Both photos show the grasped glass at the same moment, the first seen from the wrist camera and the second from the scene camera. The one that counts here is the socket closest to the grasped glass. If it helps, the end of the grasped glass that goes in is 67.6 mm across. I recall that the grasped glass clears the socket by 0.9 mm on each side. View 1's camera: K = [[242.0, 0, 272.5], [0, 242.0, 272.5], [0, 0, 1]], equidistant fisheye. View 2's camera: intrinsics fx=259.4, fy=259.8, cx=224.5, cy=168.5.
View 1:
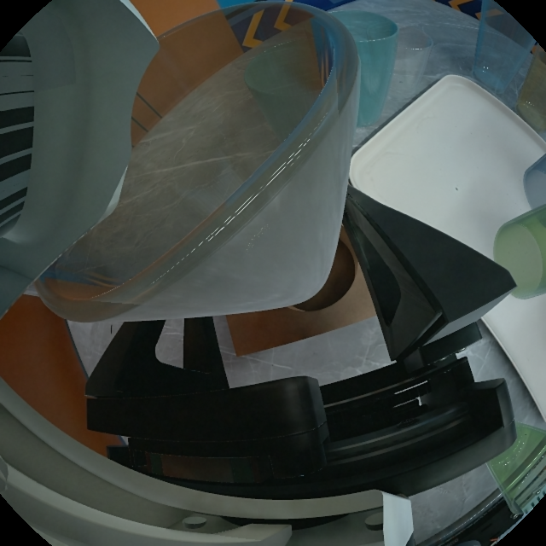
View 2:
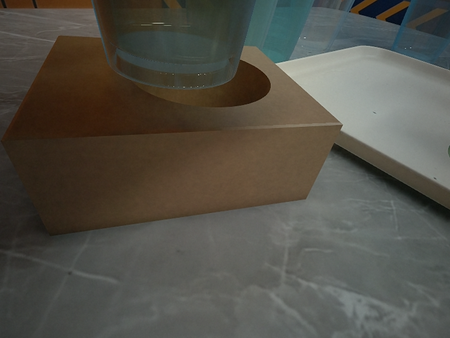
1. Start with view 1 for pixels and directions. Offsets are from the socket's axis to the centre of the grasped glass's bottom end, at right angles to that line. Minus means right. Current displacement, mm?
13.2 mm
